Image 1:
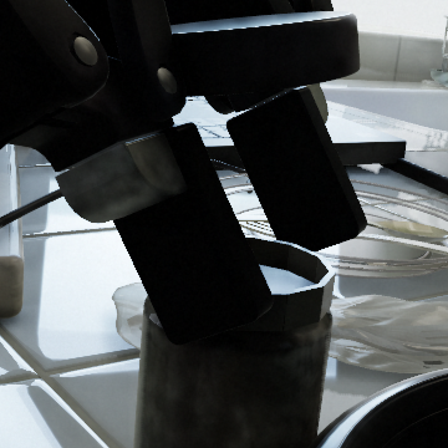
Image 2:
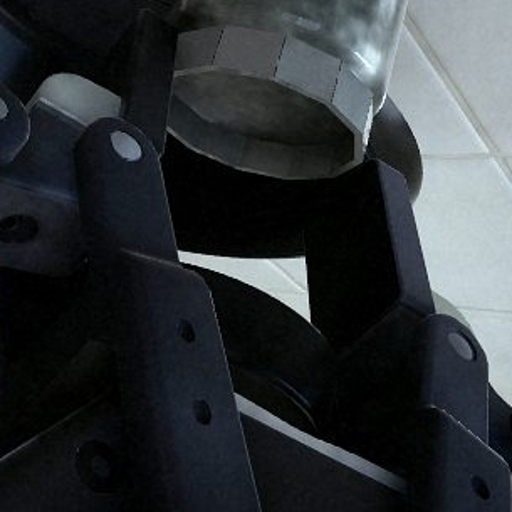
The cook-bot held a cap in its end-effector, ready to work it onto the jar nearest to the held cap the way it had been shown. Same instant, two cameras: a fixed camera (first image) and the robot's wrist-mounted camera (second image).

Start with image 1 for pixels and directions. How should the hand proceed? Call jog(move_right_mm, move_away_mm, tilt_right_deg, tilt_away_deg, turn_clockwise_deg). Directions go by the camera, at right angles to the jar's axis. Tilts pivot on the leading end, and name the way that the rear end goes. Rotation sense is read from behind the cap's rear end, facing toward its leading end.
jog(3.0, -0.3, 12, 1, 0)
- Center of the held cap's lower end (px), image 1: [248, 78]
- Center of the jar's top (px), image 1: [245, 261]
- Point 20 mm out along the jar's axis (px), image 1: [254, 169]
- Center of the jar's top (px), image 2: [253, 127]
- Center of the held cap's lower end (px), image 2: [192, 337]
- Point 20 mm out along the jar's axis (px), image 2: [222, 234]
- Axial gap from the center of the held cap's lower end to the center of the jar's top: 38 mm
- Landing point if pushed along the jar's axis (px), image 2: [256, 120]
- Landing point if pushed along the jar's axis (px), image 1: [230, 259]
